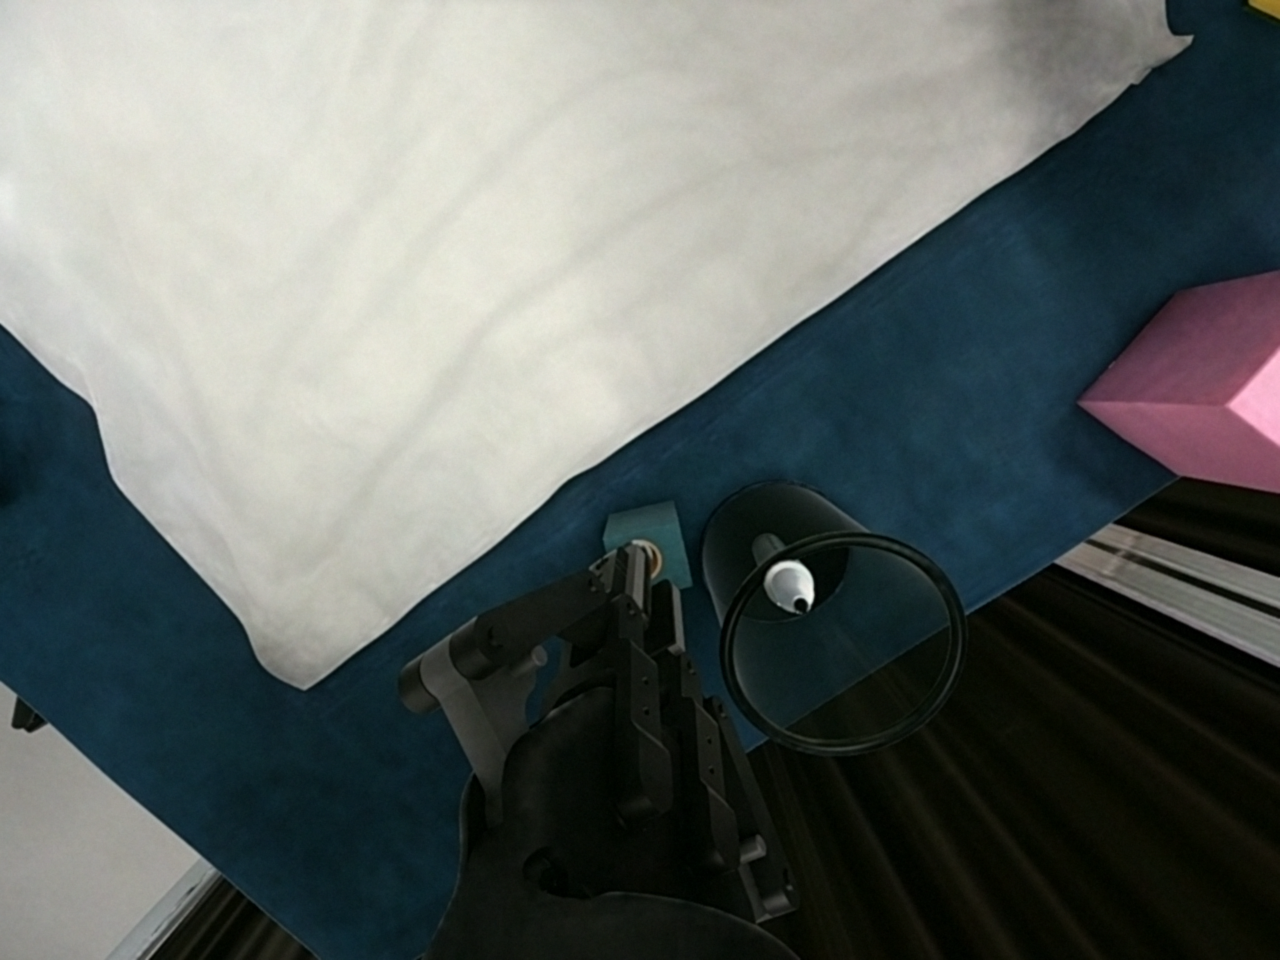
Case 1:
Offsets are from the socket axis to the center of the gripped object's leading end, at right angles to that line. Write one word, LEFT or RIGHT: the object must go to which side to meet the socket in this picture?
RIGHT
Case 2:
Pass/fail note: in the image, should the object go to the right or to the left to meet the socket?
To the right
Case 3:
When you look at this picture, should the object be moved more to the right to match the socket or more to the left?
right
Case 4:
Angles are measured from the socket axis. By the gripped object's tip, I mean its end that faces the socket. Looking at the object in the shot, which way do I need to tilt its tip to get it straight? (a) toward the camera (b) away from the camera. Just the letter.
b
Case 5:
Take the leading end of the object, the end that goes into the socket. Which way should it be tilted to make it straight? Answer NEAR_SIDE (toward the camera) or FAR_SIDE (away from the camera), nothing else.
FAR_SIDE
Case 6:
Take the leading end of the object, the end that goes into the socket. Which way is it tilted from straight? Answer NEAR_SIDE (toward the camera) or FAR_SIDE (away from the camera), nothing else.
NEAR_SIDE
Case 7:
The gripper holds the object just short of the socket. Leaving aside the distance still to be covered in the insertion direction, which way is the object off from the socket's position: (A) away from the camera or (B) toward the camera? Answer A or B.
B
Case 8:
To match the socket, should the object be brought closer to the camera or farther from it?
Farther
